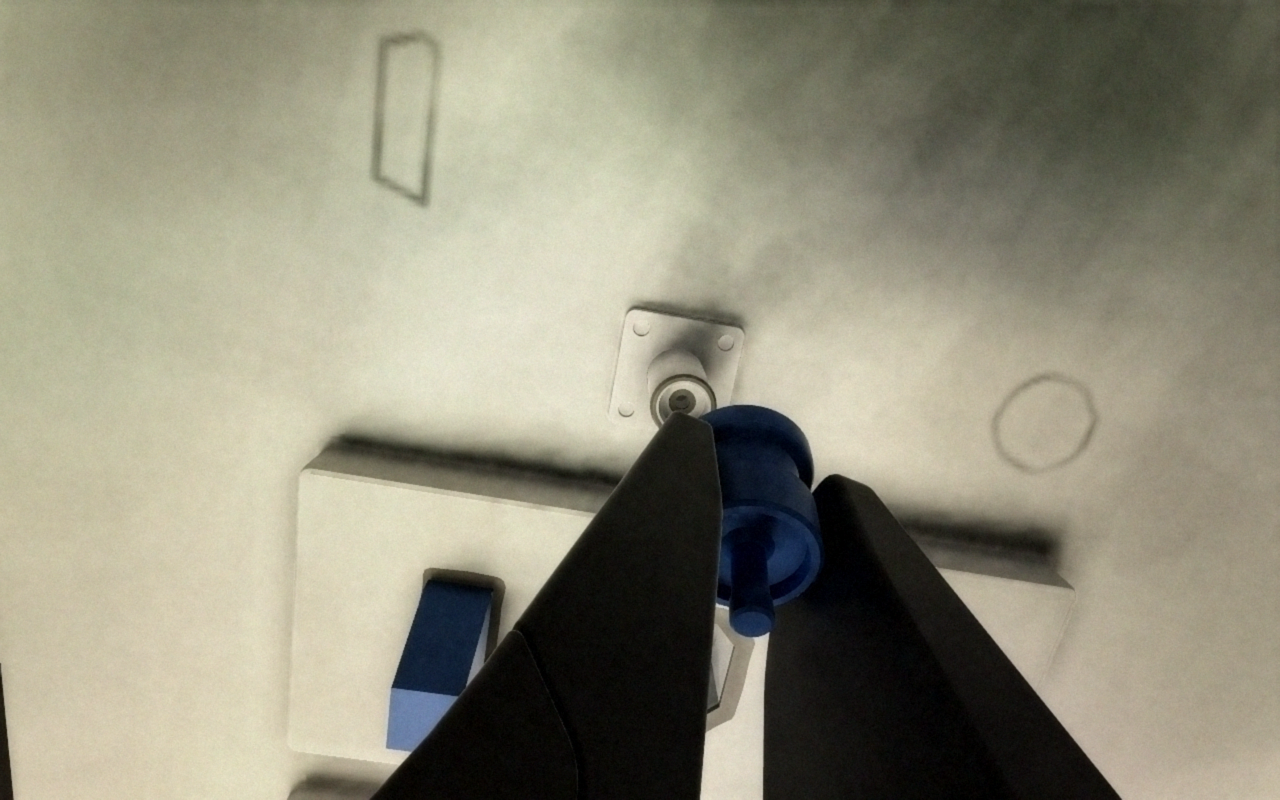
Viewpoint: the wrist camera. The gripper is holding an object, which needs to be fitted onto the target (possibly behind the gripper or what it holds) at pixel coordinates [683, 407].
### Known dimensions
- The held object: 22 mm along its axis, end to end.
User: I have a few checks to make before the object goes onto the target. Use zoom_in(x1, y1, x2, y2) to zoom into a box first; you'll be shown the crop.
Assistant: zoom_in(560, 290, 910, 640)
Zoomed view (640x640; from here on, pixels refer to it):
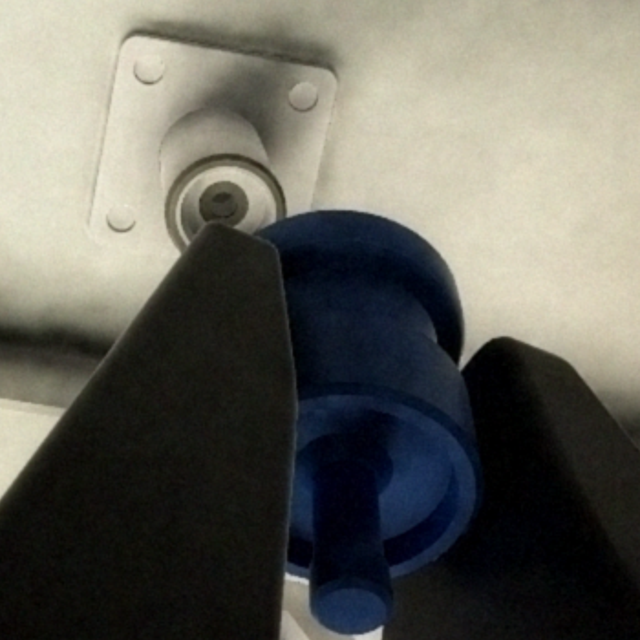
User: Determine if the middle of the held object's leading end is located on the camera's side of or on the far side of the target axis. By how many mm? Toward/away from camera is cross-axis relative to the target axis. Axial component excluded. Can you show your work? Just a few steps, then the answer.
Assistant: Leading end at [333, 309], target at [226, 214]
Gap along the axis ≈ 13.3 mm
Pushed straight on, it lands at [302, 237]
Its miss has a component of 46.7 px away from the camera
Scale that way ≈ 13.78 px/mm
Offset = 46.7 / 13.78 = 3.4 mm
Answer: 3.4 mm to the far side
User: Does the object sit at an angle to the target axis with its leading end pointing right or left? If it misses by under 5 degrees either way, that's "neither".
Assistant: Right
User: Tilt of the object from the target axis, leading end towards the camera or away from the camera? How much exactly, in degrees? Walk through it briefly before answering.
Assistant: If it were straight, the object would be seen about 24° from end-on
It's seen about 36° from end-on
Its rear end leans 36 - 24 = 12° away from the camera, so its leading end points towards the camera
Answer: 12 degrees towards
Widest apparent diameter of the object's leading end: 249 px
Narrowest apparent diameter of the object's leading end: 199 px
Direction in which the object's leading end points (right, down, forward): [0.09, -0.52, 0.85]
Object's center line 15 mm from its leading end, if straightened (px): [383, 427]
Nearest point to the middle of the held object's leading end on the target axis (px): [243, 283]
